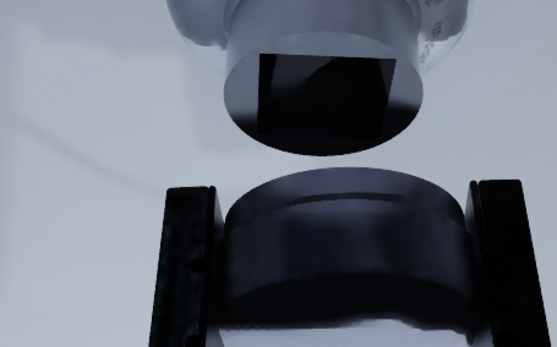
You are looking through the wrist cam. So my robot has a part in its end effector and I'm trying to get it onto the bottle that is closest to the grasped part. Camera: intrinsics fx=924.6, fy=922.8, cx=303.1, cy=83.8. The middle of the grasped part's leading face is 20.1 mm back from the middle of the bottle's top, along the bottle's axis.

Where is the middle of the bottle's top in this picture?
(323,98)
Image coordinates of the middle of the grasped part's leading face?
(344,228)
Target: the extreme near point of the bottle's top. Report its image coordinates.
(320,30)
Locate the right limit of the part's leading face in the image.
(463,225)
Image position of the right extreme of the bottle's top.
(423,96)
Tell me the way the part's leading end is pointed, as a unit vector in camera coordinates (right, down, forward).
[-0.01, -0.81, 0.59]
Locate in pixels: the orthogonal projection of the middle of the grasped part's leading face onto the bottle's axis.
(324,205)
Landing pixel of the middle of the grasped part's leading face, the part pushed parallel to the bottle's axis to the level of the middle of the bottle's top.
(341,123)
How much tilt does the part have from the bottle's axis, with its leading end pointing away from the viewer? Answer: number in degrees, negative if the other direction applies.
-3
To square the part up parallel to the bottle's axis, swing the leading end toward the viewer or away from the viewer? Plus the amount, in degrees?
away, 3 degrees
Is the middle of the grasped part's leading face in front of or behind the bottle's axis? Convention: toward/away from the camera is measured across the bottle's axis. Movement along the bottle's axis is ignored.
behind
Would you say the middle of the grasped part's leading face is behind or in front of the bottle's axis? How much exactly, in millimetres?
behind, 6.8 mm
